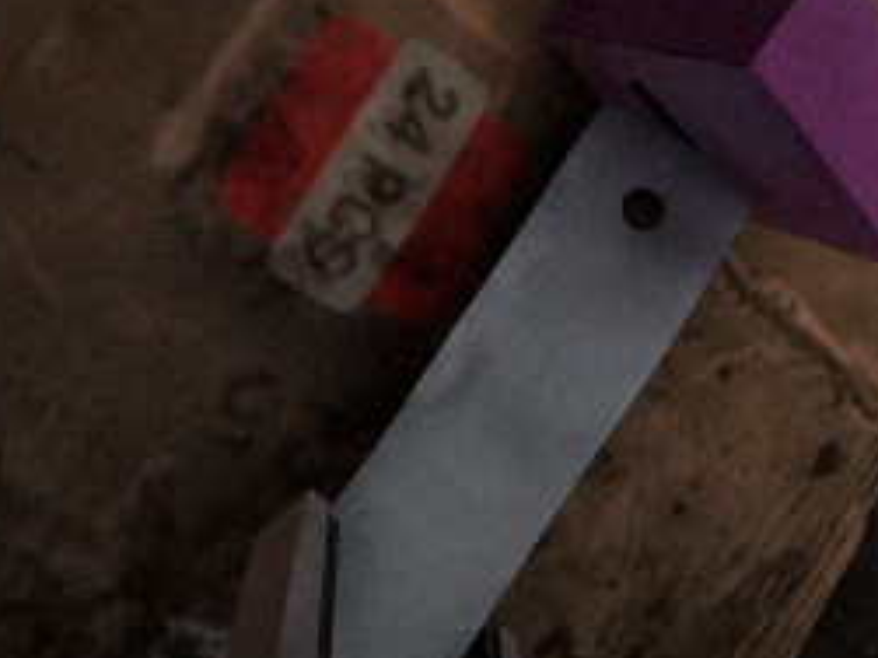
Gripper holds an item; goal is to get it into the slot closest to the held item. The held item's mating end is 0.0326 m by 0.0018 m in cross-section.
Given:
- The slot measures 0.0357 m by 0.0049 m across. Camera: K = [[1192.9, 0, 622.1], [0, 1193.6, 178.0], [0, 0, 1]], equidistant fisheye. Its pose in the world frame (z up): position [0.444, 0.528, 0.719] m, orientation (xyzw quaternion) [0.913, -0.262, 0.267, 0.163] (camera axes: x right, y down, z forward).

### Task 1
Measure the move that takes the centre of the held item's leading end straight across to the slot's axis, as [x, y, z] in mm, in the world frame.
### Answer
[0.4, -1.1, -2.1]

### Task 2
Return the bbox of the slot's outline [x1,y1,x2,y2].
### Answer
[624, 79, 746, 201]

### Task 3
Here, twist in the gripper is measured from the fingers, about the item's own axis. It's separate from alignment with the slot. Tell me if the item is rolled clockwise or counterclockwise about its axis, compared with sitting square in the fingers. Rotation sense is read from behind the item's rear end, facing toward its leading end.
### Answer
Counterclockwise

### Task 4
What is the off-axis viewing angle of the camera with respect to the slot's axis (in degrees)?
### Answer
73

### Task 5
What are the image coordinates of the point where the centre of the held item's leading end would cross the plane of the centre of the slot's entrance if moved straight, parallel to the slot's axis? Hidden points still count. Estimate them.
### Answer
(691, 140)

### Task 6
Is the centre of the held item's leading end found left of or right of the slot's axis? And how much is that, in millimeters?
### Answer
0 mm

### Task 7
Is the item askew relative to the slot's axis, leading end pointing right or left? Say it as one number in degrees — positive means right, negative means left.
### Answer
-1

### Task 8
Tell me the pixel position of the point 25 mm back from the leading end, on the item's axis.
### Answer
(613, 257)

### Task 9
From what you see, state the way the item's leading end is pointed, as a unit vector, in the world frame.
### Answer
[0.96, 0.28, -0.09]

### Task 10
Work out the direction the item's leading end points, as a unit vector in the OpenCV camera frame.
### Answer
[0.53, -0.78, 0.33]

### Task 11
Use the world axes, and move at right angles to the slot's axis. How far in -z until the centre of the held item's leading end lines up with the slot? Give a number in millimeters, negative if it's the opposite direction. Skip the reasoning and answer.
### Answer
2

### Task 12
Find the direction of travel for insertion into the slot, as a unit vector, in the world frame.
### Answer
[0.95, 0.31, 0.00]

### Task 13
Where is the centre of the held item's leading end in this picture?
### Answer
(688, 145)

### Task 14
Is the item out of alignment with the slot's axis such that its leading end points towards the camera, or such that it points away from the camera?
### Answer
Away

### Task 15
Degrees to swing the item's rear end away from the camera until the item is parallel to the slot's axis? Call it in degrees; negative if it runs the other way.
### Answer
5

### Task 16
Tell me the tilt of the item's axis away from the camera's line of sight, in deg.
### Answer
67

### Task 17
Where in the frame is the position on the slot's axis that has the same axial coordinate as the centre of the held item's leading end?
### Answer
(684, 147)

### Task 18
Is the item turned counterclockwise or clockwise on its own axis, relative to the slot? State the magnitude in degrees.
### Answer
33° counterclockwise

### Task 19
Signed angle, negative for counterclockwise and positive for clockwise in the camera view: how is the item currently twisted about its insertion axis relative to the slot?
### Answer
-33°

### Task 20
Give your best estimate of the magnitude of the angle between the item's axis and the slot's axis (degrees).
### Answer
5
